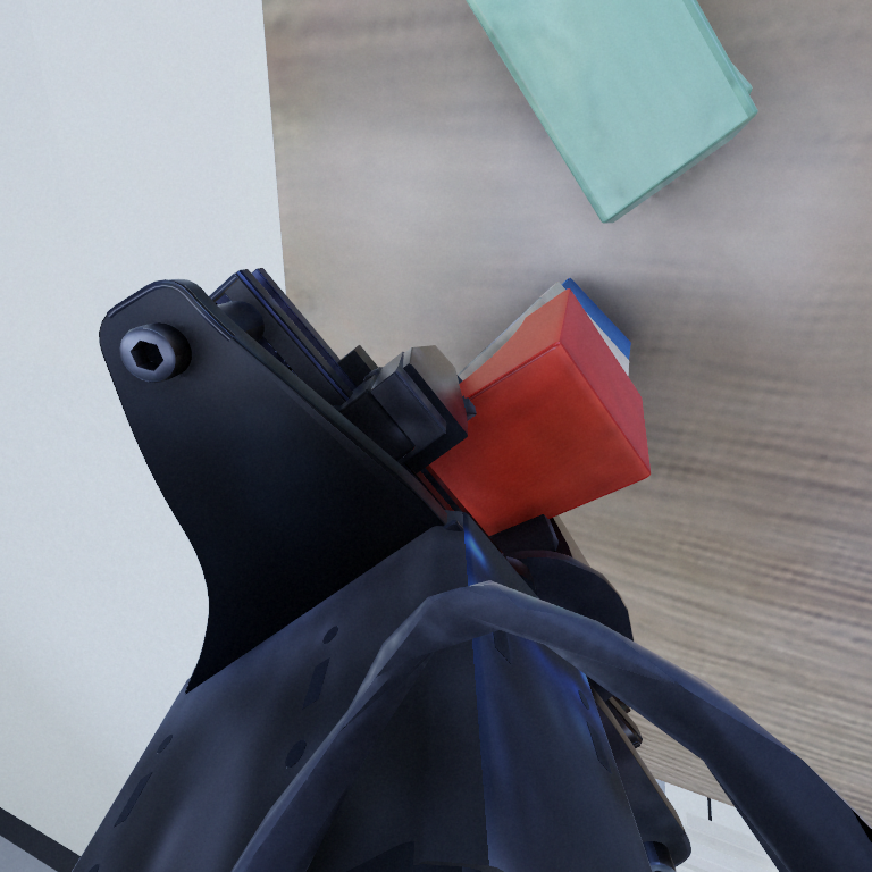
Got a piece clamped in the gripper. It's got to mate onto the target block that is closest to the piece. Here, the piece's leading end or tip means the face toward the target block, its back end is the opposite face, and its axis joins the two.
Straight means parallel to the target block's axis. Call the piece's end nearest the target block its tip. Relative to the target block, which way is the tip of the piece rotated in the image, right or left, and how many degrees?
Left, 5 degrees
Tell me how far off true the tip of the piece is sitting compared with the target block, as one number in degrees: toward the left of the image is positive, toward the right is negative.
5°
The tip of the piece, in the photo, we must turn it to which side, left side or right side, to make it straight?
right
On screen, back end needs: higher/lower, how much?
Higher, 9°
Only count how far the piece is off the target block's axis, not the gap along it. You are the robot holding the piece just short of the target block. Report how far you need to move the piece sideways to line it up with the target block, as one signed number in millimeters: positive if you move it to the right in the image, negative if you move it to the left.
-2.3 mm
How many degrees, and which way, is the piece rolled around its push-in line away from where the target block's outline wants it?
9° clockwise.
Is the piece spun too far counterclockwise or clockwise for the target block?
Clockwise
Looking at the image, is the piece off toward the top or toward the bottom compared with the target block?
It's off toward the top of the image.
